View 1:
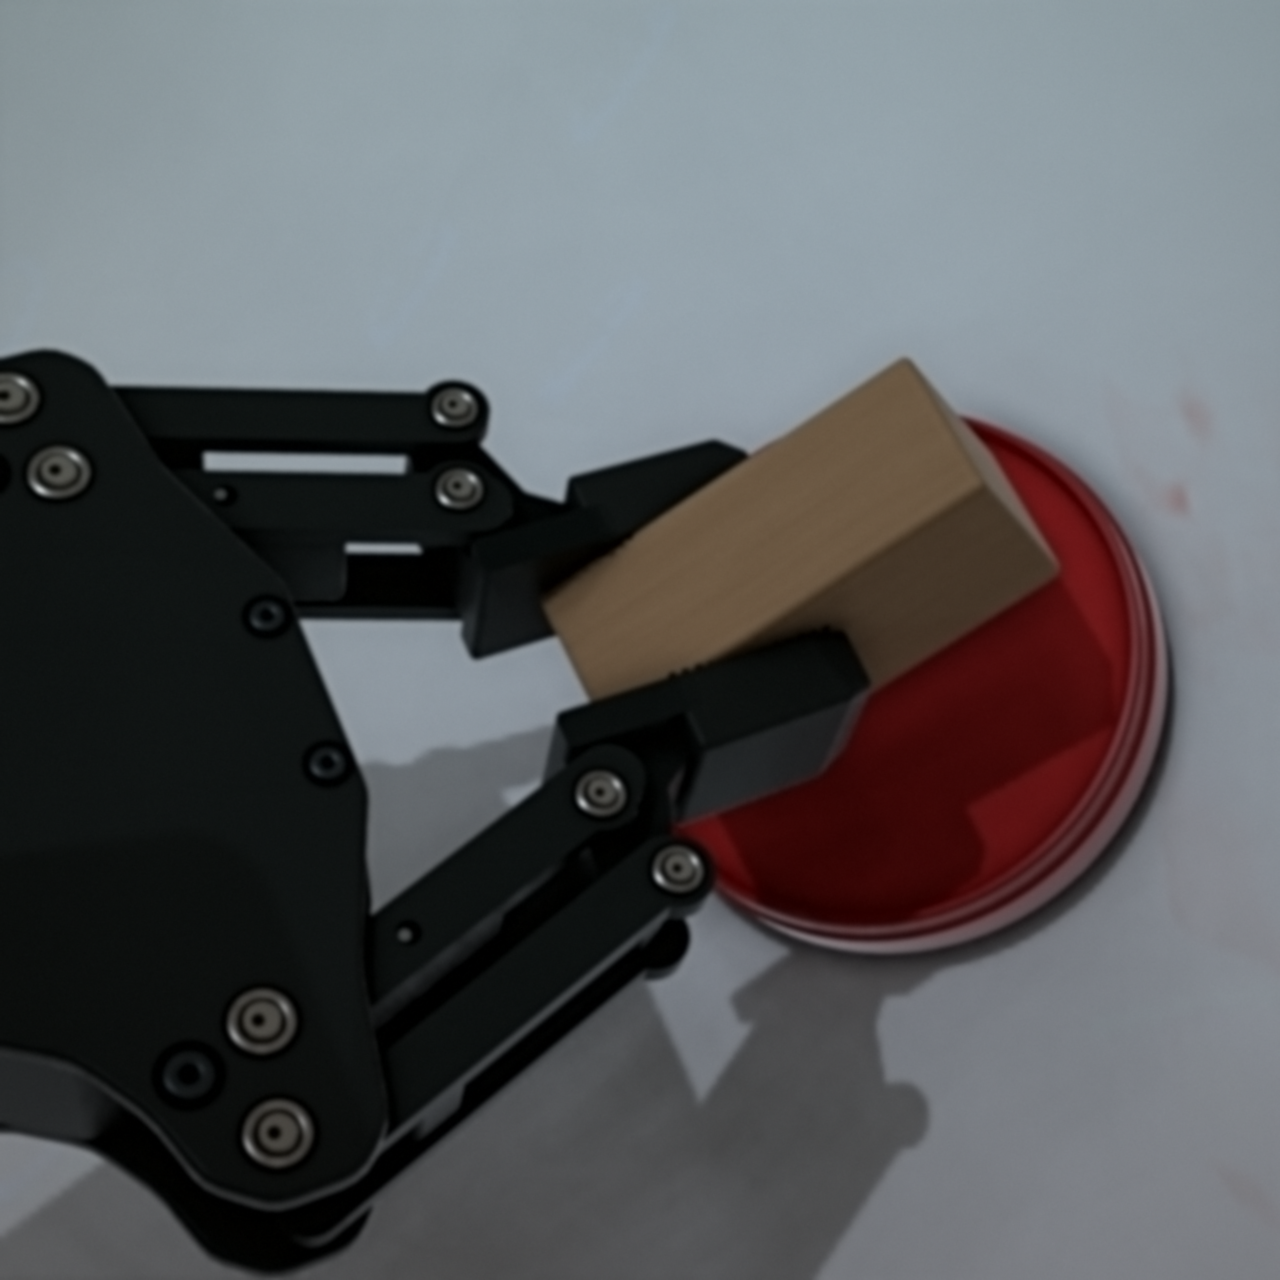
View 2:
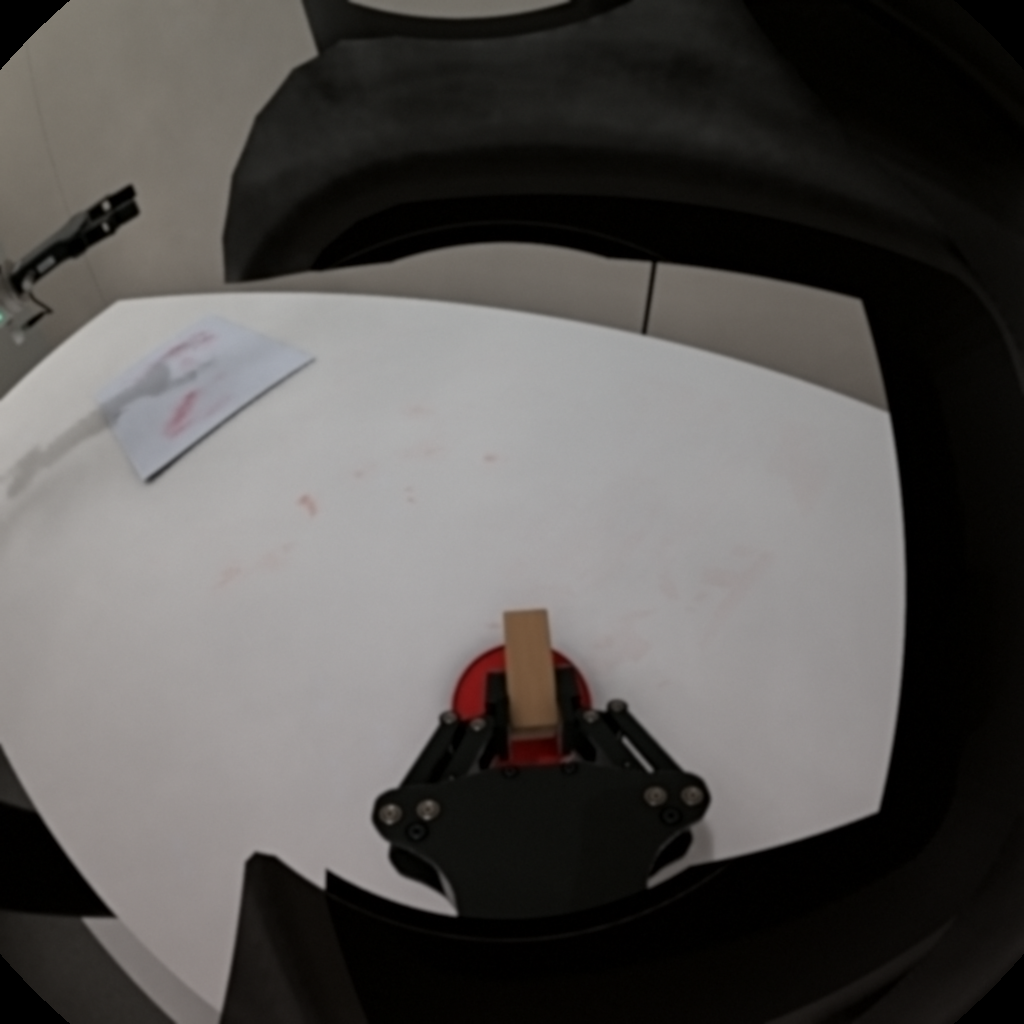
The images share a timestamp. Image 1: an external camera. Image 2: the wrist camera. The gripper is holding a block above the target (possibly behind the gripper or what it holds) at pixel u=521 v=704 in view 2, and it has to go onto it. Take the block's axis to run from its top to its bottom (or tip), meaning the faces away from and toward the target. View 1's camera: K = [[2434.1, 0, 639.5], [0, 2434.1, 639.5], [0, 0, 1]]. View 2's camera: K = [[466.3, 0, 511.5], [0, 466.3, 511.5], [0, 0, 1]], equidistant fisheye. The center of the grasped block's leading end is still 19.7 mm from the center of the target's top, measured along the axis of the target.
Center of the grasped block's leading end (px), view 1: [851, 623]
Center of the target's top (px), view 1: [870, 660]
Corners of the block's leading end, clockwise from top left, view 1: [651, 669], [990, 450], [1065, 573], [715, 794]
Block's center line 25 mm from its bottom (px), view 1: [769, 556]
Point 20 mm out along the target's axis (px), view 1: [819, 609]
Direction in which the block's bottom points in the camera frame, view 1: [0.41, 0.26, 0.88]
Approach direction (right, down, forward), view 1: [0.37, 0.29, 0.89]
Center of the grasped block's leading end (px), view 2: [528, 686]
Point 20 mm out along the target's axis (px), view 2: [521, 692]
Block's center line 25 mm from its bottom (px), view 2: [529, 669]
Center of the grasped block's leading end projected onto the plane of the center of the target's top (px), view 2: [528, 699]
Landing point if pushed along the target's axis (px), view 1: [901, 673]
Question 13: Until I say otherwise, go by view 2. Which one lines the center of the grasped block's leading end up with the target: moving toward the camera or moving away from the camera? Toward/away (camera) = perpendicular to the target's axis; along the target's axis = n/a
Toward
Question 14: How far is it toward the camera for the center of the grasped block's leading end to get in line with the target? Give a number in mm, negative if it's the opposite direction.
2.6
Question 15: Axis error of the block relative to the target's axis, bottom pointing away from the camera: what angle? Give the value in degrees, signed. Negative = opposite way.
3
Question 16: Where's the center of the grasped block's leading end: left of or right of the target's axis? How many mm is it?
Right, 3.1 mm
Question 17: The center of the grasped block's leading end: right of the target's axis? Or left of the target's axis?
Right
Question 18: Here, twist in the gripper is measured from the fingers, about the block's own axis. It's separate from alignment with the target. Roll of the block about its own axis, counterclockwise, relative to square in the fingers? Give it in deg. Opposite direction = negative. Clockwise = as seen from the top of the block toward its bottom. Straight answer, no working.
1
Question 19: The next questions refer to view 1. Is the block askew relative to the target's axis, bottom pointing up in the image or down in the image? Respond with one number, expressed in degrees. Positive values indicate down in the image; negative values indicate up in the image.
-1
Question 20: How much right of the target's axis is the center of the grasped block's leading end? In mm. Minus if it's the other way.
3.6
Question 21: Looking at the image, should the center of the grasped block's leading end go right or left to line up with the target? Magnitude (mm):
Left, 3.6 mm
